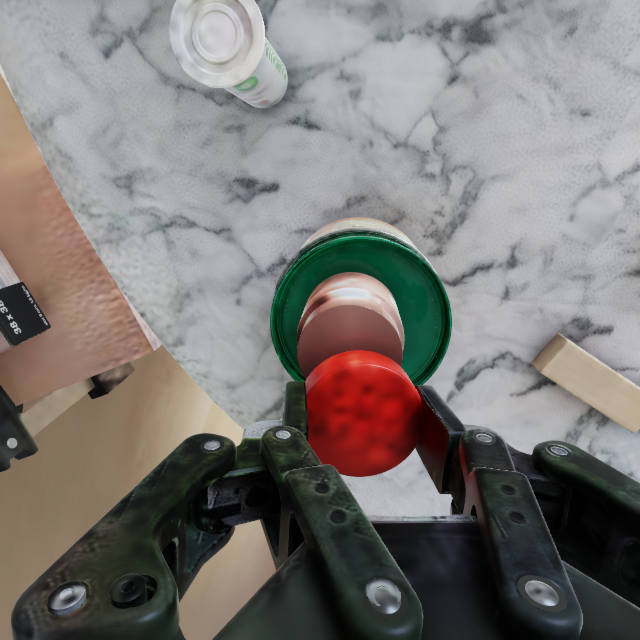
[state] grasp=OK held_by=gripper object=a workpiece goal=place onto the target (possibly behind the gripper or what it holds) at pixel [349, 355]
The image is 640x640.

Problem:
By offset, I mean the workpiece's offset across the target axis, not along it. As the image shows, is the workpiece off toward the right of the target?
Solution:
Yes

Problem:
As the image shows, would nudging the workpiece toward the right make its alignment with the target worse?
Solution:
Yes

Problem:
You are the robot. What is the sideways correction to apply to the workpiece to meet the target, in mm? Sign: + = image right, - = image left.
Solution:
-3.2 mm

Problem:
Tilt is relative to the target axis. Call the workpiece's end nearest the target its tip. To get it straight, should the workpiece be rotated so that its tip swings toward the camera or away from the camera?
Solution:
Toward the camera

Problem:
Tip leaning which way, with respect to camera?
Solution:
Away from the camera.

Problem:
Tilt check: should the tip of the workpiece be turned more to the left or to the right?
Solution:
right

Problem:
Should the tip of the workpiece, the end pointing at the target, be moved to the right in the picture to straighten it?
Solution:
Yes

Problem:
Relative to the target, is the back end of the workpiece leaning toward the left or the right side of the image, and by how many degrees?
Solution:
Toward the right side, 7.3 degrees

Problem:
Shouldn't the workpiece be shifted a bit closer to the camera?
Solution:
Yes
